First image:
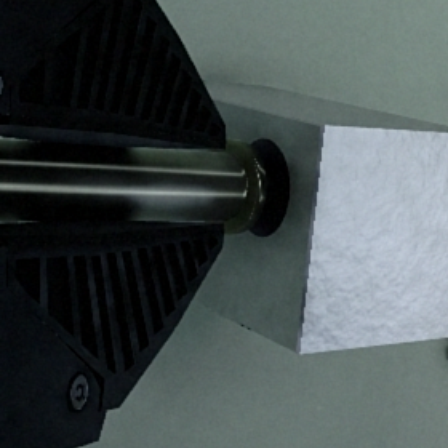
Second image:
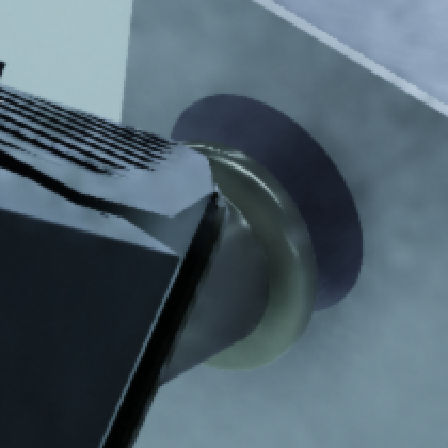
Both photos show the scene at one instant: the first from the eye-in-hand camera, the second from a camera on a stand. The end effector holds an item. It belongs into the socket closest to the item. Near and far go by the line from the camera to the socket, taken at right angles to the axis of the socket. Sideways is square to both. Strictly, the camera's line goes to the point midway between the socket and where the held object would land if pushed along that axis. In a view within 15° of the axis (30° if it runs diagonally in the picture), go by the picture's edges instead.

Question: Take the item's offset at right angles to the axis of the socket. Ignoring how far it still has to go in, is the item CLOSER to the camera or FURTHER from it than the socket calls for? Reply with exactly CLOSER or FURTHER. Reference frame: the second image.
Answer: FURTHER
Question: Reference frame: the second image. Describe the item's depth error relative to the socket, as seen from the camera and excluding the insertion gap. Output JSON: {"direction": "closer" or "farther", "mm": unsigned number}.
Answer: {"direction": "farther", "mm": 1.4}
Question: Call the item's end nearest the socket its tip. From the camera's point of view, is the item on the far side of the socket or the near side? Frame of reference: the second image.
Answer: The far side
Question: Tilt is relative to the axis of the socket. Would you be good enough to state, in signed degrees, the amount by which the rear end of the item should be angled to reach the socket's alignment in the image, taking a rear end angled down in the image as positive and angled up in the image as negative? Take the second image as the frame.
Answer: +7°
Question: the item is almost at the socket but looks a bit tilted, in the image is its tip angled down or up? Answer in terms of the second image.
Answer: its tip is angled down.
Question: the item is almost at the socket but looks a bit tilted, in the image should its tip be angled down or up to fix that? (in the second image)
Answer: its tip should be angled up.
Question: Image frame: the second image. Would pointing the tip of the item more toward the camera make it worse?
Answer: No
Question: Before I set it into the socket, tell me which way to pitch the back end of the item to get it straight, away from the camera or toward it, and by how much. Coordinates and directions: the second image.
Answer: Away from the camera by 8°
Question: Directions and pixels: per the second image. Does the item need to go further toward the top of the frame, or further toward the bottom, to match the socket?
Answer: Further toward the top
